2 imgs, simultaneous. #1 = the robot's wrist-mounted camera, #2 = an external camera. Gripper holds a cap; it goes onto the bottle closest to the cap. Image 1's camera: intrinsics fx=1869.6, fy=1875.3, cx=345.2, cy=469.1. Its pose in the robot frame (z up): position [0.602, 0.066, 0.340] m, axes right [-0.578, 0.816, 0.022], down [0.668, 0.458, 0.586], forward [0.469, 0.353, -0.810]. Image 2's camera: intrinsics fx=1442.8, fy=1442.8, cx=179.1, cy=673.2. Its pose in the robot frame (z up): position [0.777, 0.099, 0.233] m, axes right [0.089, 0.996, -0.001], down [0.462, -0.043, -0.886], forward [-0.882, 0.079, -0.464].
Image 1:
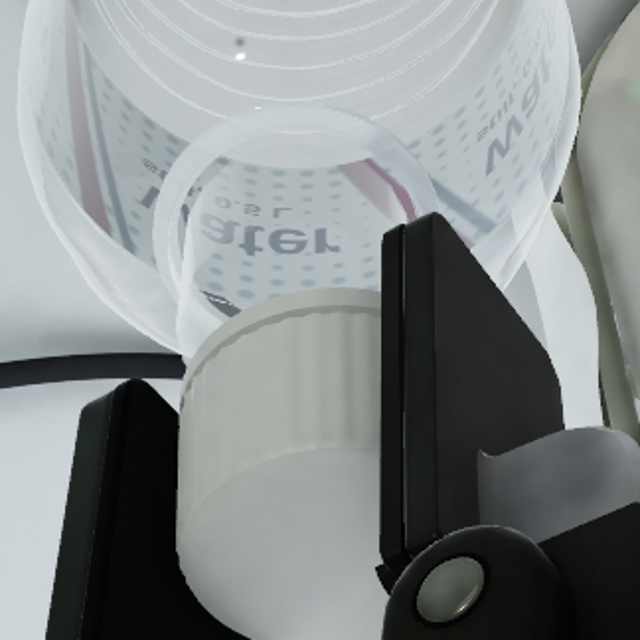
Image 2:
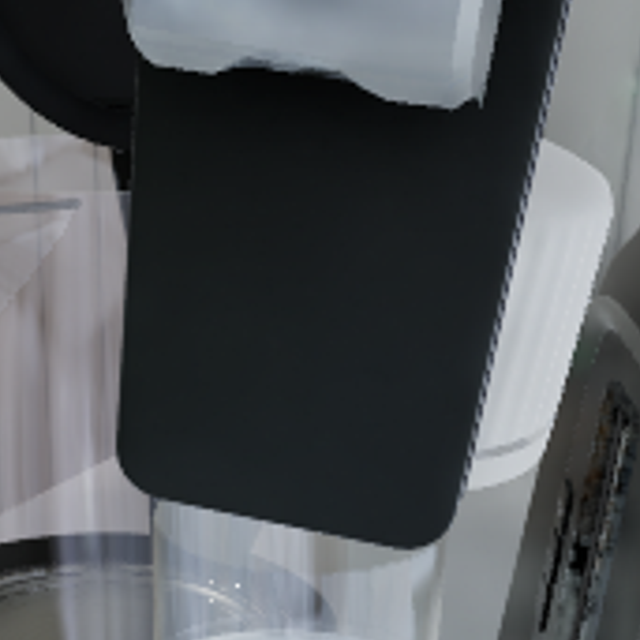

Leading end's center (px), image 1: (335, 404)
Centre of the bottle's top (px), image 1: (296, 330)
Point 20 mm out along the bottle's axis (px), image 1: (296, 457)
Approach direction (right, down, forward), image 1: [-0.02, -0.59, 0.81]
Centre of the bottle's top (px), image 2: (299, 513)
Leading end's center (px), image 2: (359, 399)
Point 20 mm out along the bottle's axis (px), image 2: (309, 242)
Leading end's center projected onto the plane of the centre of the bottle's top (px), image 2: (353, 511)
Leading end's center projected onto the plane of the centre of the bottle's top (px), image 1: (333, 352)
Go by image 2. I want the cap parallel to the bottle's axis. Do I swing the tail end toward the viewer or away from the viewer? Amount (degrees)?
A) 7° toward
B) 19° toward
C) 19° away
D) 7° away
D
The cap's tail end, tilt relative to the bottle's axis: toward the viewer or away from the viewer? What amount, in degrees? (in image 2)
Toward, 7°
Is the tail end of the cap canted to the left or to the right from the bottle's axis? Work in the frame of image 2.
Right
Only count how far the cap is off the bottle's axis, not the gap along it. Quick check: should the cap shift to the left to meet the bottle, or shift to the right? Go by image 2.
It should shift to the left.
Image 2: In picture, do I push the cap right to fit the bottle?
No
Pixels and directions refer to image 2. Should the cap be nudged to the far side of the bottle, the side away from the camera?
No
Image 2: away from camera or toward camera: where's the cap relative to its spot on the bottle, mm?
away from camera, 0.8 mm
